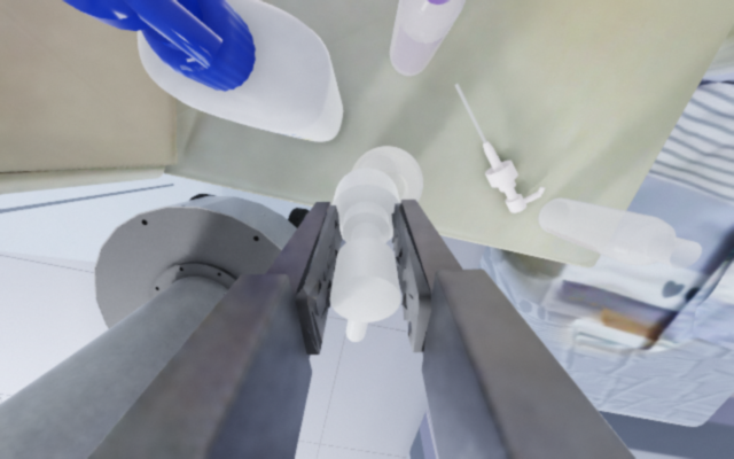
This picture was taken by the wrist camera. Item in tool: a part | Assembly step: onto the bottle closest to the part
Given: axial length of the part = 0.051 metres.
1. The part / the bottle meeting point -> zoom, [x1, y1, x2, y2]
[220, 90, 480, 350]
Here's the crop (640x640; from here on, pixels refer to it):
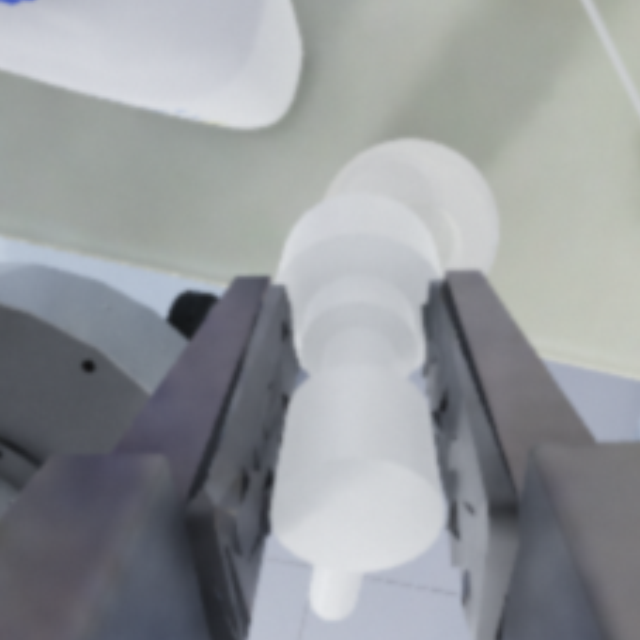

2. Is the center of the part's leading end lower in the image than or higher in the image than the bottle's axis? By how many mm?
Higher, 1 mm

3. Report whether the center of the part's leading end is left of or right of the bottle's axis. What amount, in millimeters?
Left, 11 mm

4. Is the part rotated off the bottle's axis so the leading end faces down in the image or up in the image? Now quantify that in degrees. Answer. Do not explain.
Up, 19°
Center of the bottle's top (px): [411, 241]
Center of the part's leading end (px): [360, 266]
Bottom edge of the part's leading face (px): [360, 329]
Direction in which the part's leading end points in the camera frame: [0.01, -0.59, 0.81]
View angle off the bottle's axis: 8°
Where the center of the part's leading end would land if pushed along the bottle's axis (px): [361, 237]
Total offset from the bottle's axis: 11 mm
